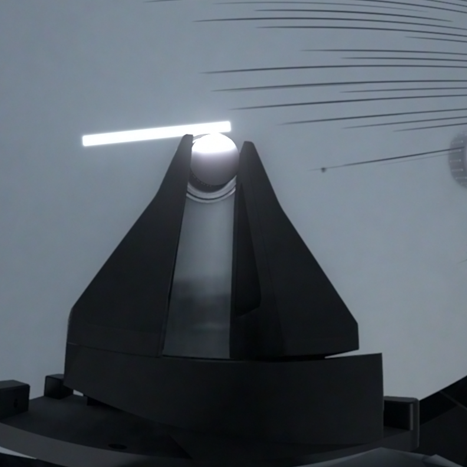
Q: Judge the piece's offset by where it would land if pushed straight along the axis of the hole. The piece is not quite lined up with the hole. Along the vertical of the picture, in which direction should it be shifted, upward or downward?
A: Downward
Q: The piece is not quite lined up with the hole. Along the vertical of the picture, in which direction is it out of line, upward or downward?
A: Upward
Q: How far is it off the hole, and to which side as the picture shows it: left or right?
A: 1.8 mm to the right
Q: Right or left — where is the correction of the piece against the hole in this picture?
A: Left
